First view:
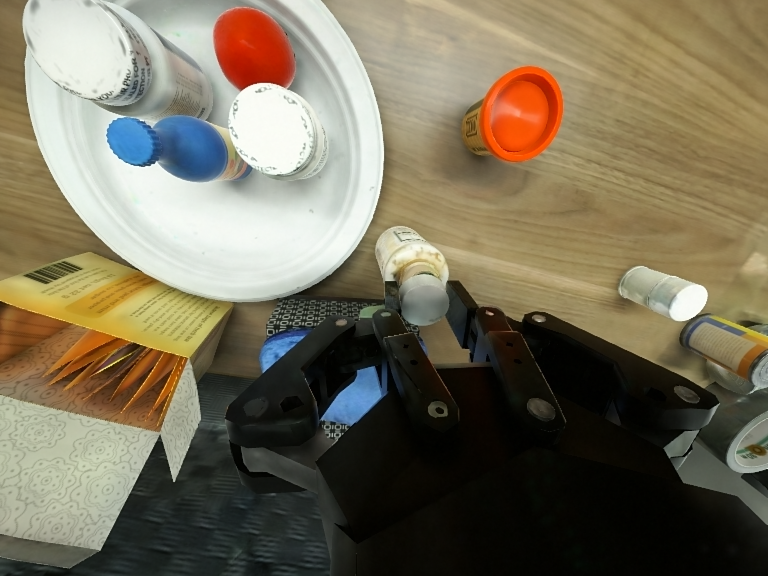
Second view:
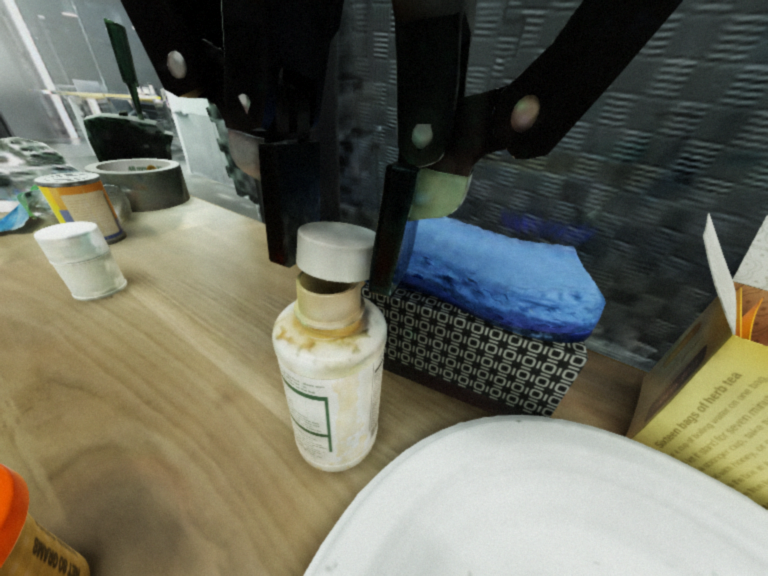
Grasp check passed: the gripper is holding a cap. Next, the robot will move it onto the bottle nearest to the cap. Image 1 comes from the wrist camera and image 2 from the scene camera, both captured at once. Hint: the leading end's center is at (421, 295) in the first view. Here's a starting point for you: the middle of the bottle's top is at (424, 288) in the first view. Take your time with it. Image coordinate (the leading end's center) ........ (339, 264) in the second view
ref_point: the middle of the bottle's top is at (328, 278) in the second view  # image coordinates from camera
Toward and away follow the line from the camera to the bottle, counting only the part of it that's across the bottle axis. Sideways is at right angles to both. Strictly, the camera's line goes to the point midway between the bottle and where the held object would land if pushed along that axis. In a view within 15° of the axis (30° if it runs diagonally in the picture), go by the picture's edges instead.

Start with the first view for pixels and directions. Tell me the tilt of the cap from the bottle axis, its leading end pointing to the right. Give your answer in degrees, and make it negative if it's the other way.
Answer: 7

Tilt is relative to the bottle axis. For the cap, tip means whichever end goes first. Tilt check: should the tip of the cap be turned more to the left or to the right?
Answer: left

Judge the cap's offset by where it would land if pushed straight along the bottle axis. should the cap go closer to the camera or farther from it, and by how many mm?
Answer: closer to the camera, 1.0 mm

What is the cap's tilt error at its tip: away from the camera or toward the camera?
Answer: The tip is off by 6° toward the camera.

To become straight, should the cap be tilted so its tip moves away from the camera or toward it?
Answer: It should be tilted so its tip moves away from the camera.

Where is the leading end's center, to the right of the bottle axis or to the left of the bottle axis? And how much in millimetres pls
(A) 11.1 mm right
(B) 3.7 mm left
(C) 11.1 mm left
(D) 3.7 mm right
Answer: B

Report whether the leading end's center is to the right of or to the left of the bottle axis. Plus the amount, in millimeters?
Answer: Left, 3.7 mm
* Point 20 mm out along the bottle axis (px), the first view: (433, 302)
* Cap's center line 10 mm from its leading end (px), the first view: (424, 305)
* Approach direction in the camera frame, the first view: [-0.11, -0.36, 0.93]
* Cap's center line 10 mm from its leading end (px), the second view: (341, 236)
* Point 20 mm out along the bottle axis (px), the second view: (325, 221)
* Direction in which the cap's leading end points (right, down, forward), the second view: [-0.16, 0.89, 0.44]
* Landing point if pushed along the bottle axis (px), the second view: (339, 275)
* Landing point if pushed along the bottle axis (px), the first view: (419, 292)
